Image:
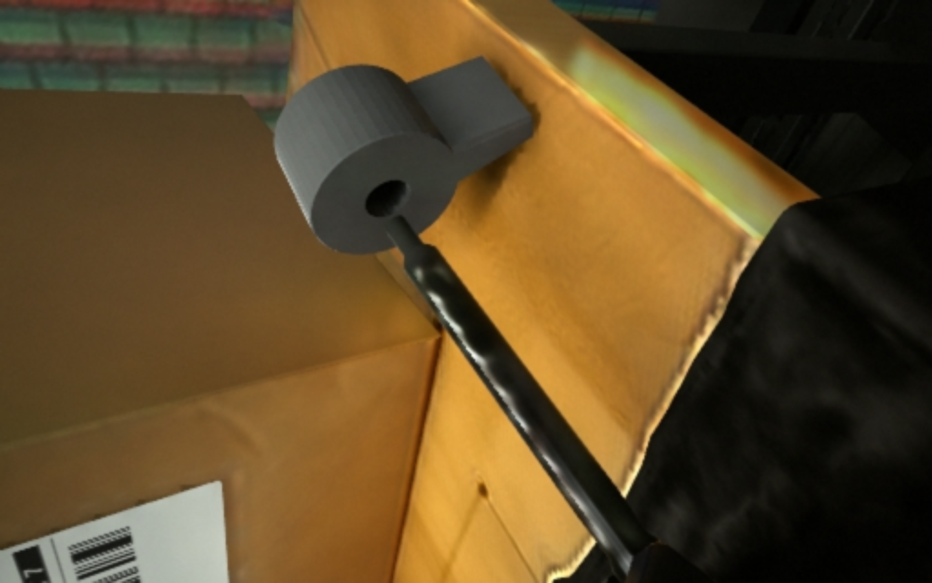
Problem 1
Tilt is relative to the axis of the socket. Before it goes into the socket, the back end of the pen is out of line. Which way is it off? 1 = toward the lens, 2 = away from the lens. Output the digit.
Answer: 2
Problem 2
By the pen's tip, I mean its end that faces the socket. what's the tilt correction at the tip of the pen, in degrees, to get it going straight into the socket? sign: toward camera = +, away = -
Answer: -4°
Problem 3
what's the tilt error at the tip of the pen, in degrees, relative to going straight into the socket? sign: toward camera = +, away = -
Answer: +4°
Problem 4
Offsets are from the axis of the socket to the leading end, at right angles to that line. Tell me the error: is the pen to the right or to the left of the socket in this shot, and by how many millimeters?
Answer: To the left, 1.7 millimeters
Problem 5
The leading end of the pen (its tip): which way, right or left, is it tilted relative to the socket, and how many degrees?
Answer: Left, 5°
